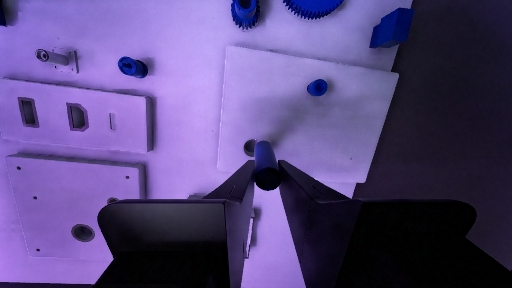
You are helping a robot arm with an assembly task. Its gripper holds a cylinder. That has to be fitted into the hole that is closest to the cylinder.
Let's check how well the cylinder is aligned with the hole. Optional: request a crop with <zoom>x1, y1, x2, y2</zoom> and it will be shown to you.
<zoom>230, 100, 330, 200</zoom>
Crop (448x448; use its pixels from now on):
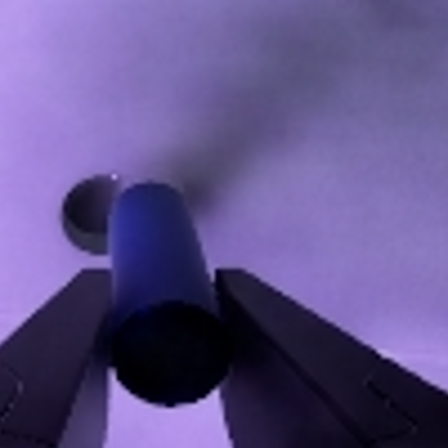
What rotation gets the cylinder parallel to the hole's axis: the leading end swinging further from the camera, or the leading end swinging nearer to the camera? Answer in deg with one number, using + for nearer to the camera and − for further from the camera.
-4
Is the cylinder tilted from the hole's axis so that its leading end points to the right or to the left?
Right
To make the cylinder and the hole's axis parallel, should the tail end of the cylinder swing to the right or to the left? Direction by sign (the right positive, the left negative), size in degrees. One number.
4
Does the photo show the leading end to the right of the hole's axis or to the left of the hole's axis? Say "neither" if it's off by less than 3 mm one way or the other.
Right
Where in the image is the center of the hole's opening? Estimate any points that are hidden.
x=102, y=215
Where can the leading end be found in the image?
x=150, y=219
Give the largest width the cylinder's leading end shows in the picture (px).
82 px
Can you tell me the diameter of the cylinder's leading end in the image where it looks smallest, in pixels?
76 px
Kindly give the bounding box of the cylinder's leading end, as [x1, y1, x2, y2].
[109, 180, 191, 256]
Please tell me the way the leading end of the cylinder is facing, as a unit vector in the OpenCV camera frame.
[-0.01, -0.33, 0.94]
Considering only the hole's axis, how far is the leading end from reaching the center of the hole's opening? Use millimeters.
Can't tell exactly at this size: roughly 0 to 12 mm. A closer look would help.
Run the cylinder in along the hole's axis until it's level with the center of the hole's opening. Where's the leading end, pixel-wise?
x=145, y=207
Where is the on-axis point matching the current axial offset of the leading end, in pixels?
x=104, y=228
